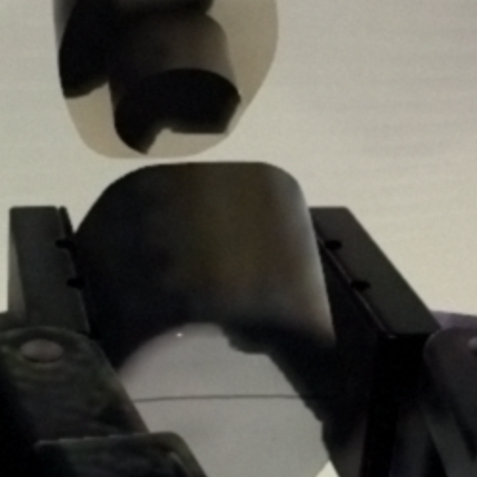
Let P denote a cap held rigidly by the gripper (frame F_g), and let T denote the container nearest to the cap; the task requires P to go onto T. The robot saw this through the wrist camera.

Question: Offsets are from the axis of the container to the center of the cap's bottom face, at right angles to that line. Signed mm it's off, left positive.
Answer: 3.3 mm

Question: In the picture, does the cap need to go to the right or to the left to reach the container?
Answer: It needs to go to the right.

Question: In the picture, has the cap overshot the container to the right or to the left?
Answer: It has overshot to the left.

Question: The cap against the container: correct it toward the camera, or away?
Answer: away

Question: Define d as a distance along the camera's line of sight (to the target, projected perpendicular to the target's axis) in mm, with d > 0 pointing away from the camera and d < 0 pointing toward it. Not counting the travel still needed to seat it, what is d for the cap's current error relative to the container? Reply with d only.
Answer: -4.1

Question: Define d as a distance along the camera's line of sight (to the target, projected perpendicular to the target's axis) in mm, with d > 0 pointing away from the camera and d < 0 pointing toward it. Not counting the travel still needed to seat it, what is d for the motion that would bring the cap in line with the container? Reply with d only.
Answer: 4.1
